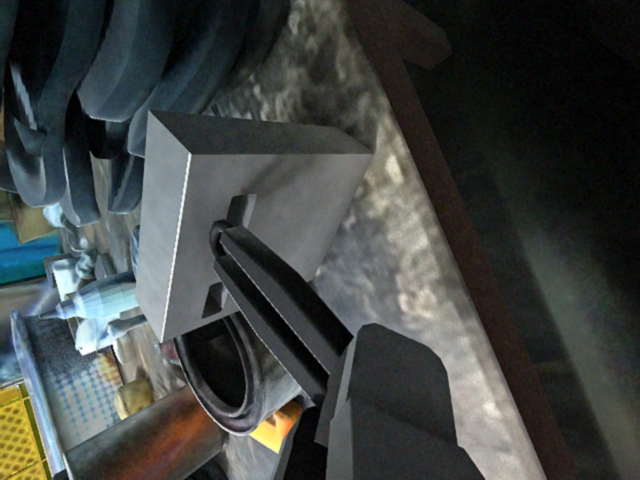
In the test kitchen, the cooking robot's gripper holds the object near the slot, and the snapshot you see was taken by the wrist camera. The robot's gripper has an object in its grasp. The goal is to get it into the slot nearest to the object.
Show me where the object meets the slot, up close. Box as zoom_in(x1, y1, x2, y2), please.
zoom_in(110, 110, 390, 390)
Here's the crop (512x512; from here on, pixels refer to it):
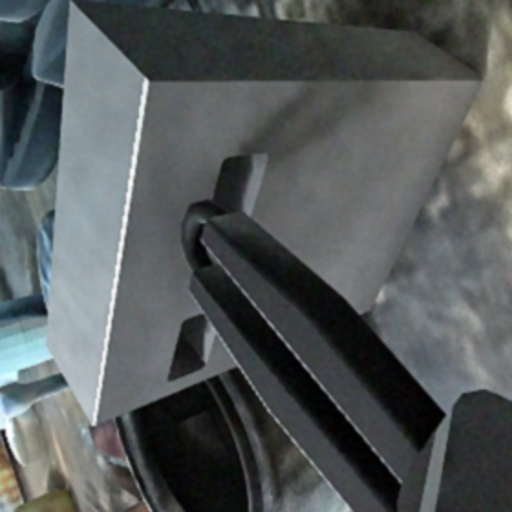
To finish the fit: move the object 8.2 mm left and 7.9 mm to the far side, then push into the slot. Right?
Not yet. That move goes the wrong way. Move the object 8.2 mm right and 7.9 mm to the far side. Then guide it straight in.
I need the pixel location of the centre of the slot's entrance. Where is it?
[234, 201]
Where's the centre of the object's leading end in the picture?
[186, 216]
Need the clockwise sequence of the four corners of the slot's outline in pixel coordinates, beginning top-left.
[222, 157], [270, 152], [244, 239], [199, 249]
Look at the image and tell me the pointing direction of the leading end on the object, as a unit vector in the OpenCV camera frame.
[-0.66, -0.61, 0.44]
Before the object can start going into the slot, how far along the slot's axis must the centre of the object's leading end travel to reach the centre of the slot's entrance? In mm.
2.2 mm
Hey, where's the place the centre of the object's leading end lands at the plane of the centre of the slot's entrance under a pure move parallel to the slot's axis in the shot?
[180, 209]
